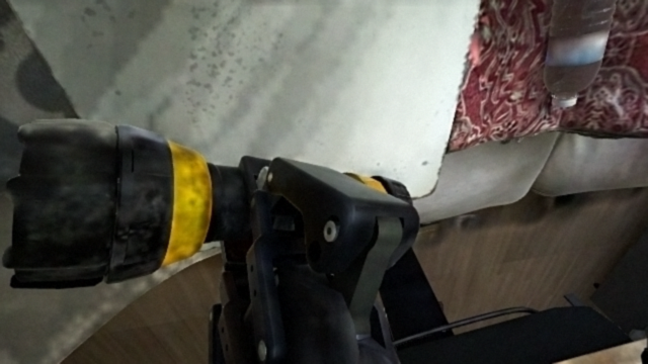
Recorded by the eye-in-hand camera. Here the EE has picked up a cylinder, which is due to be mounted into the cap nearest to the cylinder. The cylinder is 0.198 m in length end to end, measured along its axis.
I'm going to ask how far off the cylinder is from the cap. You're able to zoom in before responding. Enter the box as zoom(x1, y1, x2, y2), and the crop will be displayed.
zoom(200, 80, 470, 350)
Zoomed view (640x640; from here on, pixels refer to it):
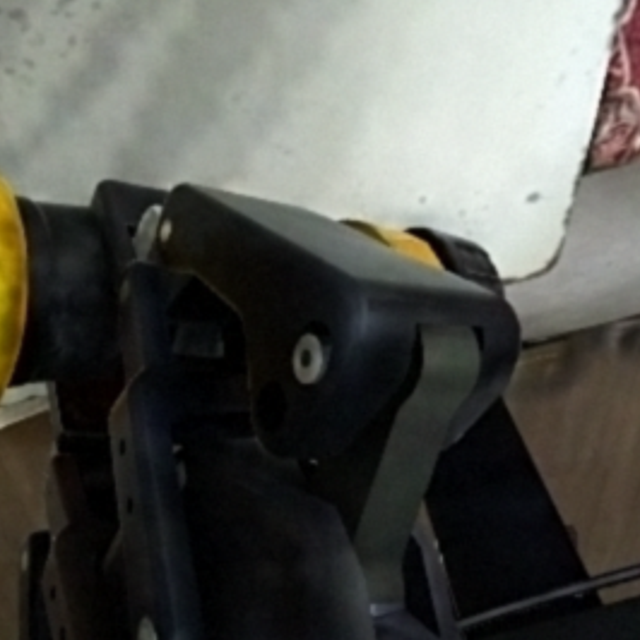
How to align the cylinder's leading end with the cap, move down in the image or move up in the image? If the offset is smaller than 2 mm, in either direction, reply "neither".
neither
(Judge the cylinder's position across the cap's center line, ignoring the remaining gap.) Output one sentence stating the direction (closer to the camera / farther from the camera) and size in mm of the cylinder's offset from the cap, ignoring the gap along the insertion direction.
The cylinder is 2 mm closer to the camera.
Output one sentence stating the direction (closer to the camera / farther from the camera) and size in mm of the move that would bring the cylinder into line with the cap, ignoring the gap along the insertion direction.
Move it 2 mm farther from the camera.
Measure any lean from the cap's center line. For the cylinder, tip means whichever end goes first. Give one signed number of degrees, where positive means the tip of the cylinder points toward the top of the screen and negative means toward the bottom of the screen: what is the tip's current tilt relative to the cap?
4
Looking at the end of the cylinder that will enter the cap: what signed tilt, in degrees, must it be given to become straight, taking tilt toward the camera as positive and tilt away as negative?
12°
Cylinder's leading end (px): [394, 295]
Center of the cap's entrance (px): [408, 297]
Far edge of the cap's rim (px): [370, 292]
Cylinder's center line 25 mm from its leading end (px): [344, 295]
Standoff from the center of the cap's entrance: 8 mm
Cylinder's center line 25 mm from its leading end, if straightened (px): [335, 288]
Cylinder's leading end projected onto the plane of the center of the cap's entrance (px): [412, 298]
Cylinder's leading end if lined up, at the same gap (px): [390, 295]
